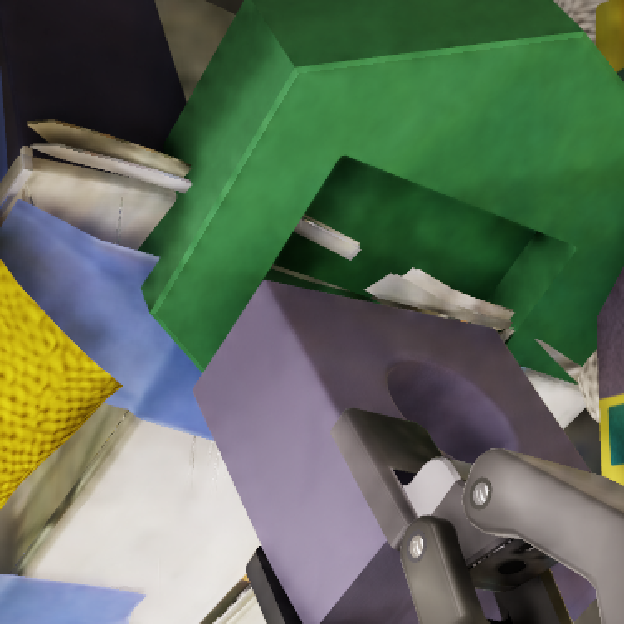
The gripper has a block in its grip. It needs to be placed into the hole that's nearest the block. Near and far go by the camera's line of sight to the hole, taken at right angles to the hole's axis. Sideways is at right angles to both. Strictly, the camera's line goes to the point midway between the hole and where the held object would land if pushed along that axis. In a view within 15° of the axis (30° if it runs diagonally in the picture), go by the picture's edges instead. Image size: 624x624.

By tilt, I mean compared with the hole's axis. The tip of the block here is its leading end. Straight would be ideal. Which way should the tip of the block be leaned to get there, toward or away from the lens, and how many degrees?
Away from the lens, 8°
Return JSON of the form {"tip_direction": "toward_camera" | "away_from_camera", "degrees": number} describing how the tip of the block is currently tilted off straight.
{"tip_direction": "toward_camera", "degrees": 8}
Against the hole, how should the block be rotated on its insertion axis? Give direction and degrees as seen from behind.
Clockwise 2°
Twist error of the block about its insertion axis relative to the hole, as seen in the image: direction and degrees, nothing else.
counterclockwise 2°
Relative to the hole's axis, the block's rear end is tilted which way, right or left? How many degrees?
right, 1 degree
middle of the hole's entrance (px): (422, 269)
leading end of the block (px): (348, 358)
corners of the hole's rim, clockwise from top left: (341, 153), (578, 247), (489, 366), (254, 292)
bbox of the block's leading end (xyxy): [190, 277, 495, 425]
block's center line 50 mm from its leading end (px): (433, 509)
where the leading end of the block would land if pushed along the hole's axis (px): (325, 315)
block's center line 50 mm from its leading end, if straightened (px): (421, 496)
